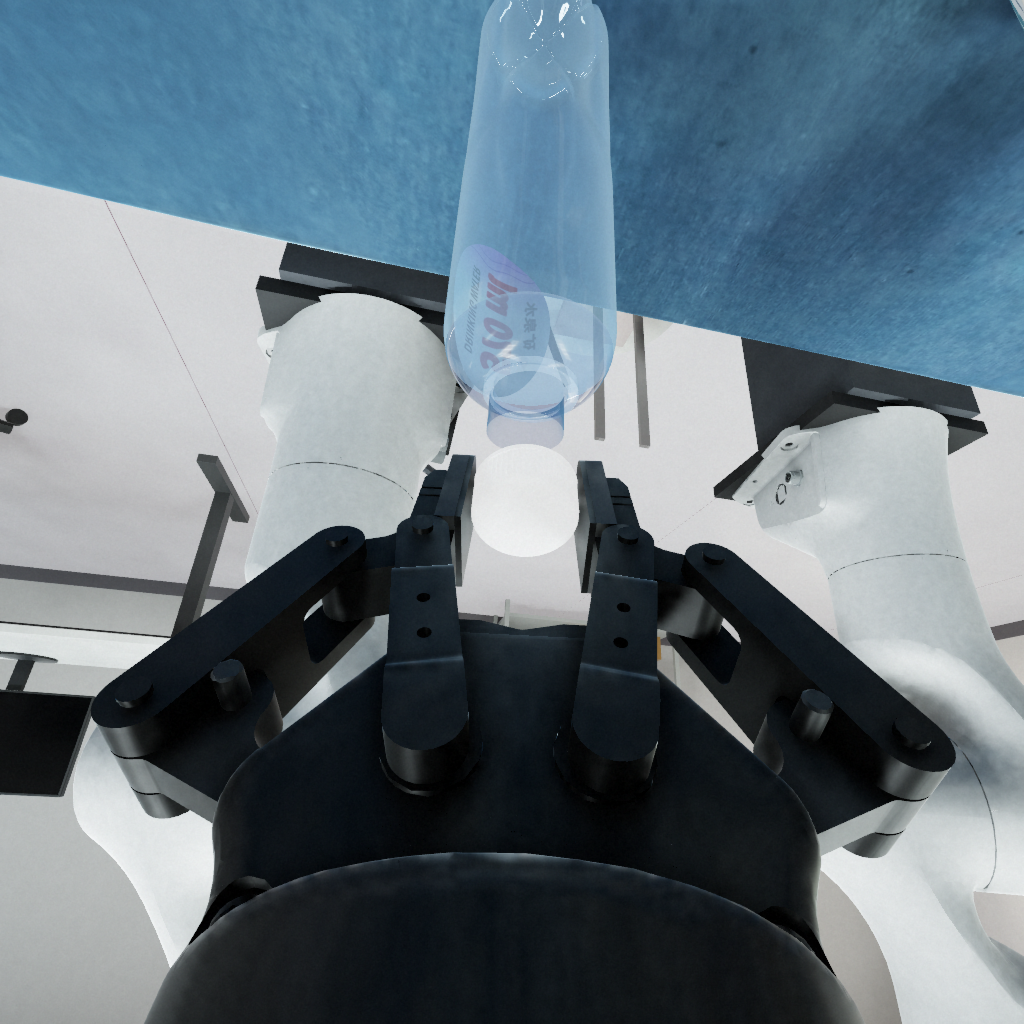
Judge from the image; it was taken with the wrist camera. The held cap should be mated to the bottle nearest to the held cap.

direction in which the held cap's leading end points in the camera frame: [0.03, -0.63, 0.78]
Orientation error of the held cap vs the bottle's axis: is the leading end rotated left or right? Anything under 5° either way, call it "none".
none
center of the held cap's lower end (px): [525, 488]
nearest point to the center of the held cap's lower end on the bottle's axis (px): [526, 487]
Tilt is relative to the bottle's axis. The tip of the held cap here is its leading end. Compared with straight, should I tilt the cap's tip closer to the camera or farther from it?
Closer to the camera.
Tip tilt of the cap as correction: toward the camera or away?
As correction, the tip should be tilted 26° toward the camera.
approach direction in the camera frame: [0.05, -0.91, 0.42]
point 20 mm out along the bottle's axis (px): [528, 448]
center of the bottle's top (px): [530, 396]
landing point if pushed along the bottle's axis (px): [529, 396]
